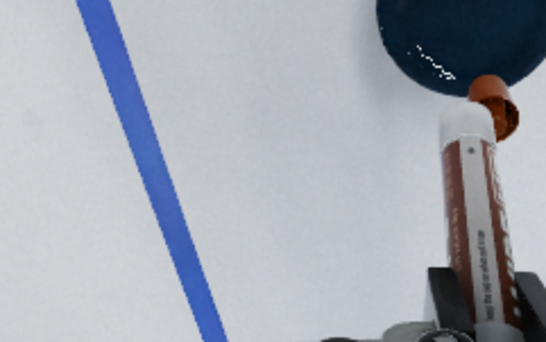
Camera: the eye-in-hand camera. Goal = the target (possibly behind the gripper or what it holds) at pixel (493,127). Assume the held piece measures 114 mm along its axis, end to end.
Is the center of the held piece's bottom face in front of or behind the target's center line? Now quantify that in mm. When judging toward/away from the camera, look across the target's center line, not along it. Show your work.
Leading end at (464, 122), target at (493, 127)
Gap along the axis ≈ 9.9 mm
Pushed straight on, it lands at (463, 109)
Its miss has a component of 21.9 px toward the viewer
Scale that way ≈ 2.63 px/mm
Offset = 21.9 / 2.63 = 8.3 mm
Answer: 8.3 mm in front
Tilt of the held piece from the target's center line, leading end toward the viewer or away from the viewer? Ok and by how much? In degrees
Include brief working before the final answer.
If it were straight, the held piece would be seen about 27° from end-on
It's seen about 40° from end-on
Its tail end leans 40 - 27 = 13° away from the viewer, so its leading end points toward the viewer
Answer: 13° toward
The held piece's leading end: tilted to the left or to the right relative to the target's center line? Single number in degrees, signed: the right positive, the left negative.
0
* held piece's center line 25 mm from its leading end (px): (470, 176)
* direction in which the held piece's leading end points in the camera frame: [0.02, -0.71, 0.70]
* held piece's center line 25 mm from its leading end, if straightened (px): (468, 161)
